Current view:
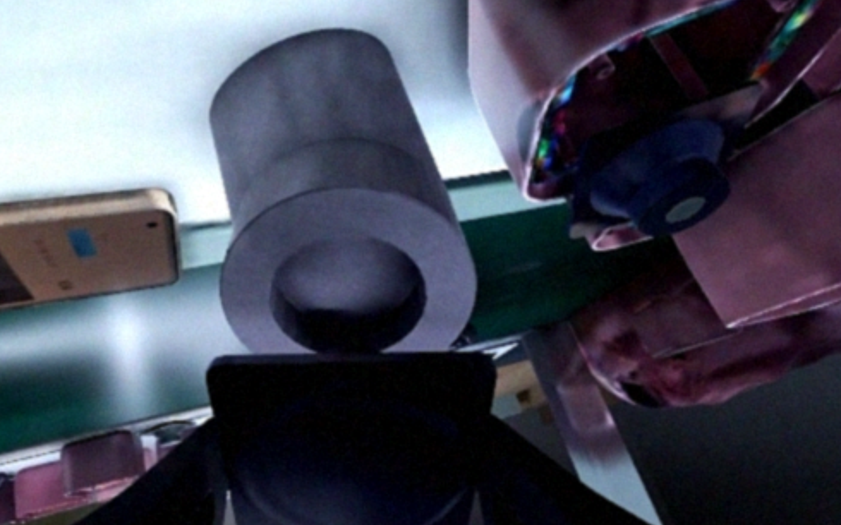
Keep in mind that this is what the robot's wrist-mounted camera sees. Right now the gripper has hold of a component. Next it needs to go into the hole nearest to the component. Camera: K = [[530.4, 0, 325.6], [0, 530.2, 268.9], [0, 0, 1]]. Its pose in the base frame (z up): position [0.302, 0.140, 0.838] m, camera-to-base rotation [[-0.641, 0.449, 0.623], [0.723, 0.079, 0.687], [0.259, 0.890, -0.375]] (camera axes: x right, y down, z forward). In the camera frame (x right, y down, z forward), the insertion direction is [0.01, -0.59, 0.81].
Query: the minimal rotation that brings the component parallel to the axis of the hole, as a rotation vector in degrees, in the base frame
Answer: [-3, 3, 1]
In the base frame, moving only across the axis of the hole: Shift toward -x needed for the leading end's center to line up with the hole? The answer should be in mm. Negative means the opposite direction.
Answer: 2.0
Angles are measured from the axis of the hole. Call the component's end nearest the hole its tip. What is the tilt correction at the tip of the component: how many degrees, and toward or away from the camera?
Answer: 4° toward the camera
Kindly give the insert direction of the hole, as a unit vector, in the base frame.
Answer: [0.23, 0.52, -0.82]
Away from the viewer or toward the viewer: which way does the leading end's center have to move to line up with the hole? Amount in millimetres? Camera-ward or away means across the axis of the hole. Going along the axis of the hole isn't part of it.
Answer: toward, 2.8 mm
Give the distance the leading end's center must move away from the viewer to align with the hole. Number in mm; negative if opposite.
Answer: -2.8
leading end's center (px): (349, 389)
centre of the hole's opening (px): (347, 300)
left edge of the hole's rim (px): (268, 303)
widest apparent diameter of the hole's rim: 159 px
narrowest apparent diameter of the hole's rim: 123 px
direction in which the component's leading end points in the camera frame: [0.02, -0.53, 0.85]
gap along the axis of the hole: 29.3 mm
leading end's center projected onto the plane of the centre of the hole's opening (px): (347, 308)
